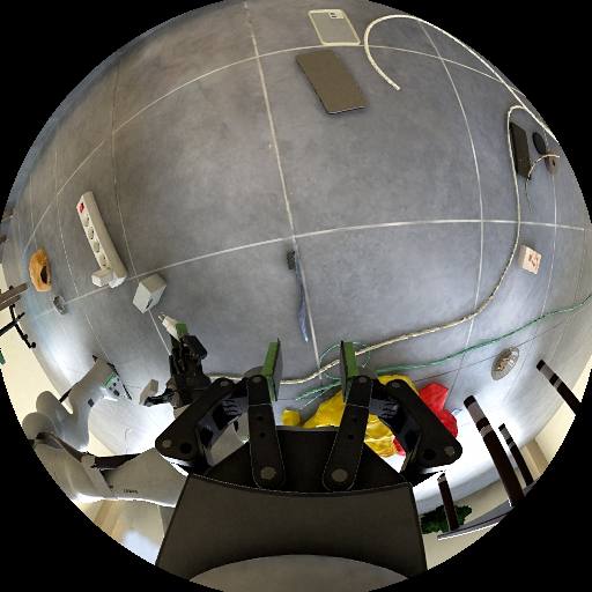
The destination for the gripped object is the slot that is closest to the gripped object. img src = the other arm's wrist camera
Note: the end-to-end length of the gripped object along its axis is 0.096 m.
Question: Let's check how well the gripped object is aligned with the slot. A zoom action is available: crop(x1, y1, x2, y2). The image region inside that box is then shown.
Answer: crop(100, 260, 220, 380)
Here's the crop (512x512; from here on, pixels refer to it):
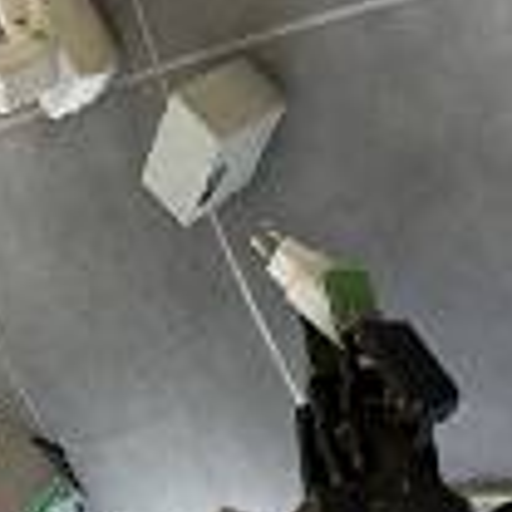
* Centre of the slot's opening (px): (211, 187)
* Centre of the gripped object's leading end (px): (256, 229)
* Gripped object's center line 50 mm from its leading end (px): (322, 294)
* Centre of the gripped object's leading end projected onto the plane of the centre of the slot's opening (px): (214, 188)

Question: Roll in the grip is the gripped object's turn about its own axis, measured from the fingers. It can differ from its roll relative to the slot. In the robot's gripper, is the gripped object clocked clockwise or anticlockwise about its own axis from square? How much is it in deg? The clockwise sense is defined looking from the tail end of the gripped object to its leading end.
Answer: Can't tell exactly from this view: probably between 1.0 deg anticlockwise and 41.0 deg anticlockwise. I'd look again from closer, or from another side.
